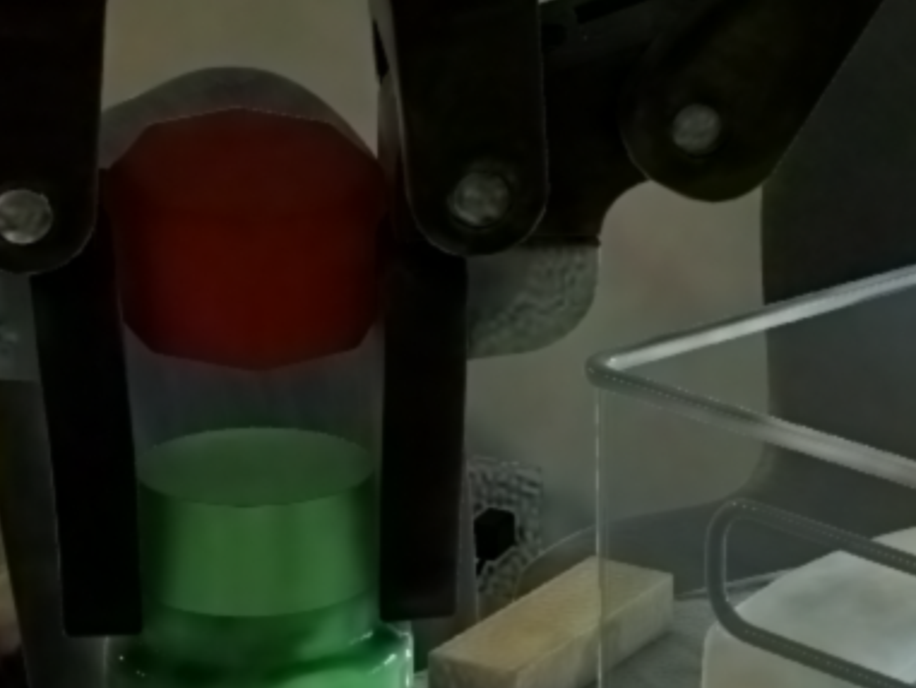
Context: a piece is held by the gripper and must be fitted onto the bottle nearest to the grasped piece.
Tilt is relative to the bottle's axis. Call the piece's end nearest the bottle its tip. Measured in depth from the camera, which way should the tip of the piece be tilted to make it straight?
Toward the camera
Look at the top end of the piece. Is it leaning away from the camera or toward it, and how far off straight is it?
Toward the camera, 14 degrees
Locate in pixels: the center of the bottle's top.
(255, 464)
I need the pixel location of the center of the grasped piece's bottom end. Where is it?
(248, 300)
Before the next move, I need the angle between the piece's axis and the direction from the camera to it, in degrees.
61°
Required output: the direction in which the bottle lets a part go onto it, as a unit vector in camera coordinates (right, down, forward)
[-0.03, 0.93, 0.36]
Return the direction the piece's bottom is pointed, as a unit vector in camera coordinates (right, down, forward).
[-0.07, 0.82, 0.57]
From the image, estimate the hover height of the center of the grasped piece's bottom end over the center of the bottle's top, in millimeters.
15 mm
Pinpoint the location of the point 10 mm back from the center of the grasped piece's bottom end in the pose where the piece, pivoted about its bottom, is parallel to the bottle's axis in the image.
(245, 189)
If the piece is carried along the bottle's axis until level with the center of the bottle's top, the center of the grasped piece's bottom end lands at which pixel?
(254, 465)
